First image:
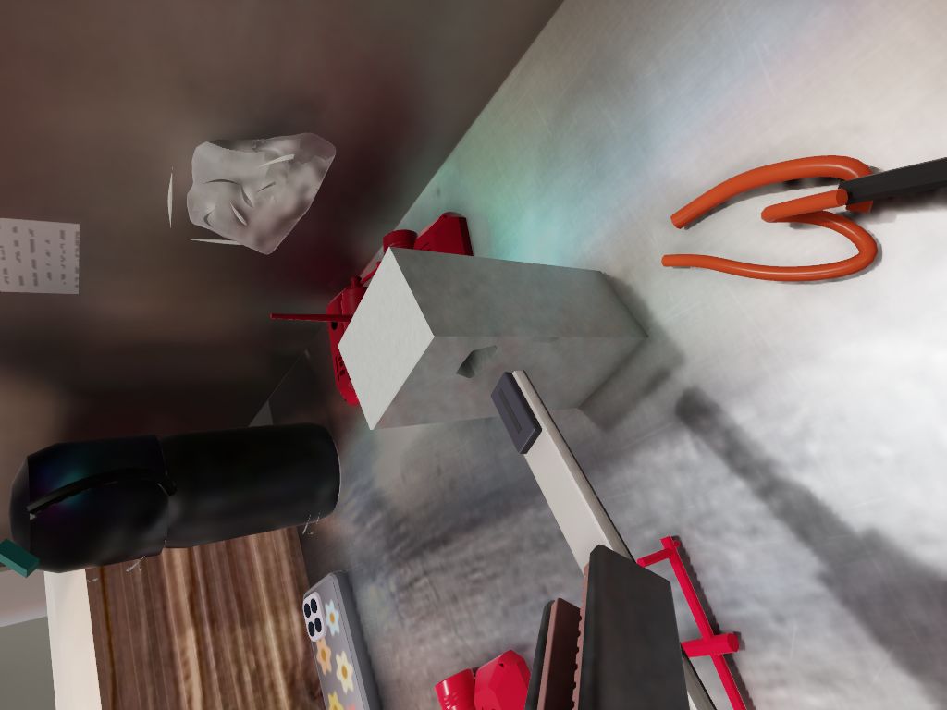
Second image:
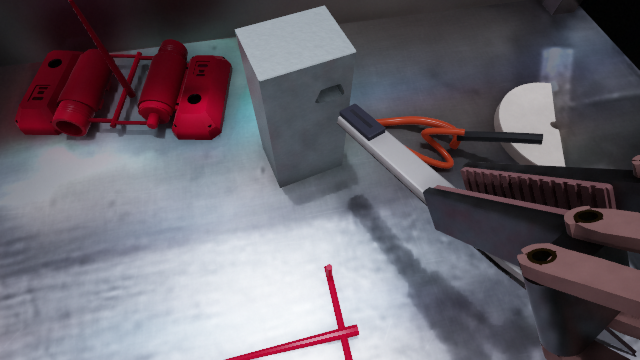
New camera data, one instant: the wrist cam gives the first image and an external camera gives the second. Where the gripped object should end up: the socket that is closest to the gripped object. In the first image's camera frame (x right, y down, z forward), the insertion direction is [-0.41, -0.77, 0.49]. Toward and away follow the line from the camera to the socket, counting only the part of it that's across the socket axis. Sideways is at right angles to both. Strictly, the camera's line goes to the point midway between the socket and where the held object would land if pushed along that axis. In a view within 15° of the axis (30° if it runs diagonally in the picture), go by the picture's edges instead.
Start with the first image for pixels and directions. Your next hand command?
Swing the gripped object's back end 15° further from the camera, pivoting on its leading end. Shift the gripped object 6.0 mm to the left. Then push it straight in.
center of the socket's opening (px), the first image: (475, 362)
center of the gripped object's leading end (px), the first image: (506, 384)
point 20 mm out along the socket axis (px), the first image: (498, 406)
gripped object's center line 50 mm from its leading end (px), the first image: (566, 499)
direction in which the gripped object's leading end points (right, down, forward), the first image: [-0.31, -0.64, 0.70]
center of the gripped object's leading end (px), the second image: (346, 112)
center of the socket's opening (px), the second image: (330, 93)
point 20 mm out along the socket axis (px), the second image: (344, 118)
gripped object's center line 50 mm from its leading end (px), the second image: (404, 162)
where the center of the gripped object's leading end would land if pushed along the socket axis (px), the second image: (336, 95)
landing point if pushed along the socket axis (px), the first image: (489, 354)
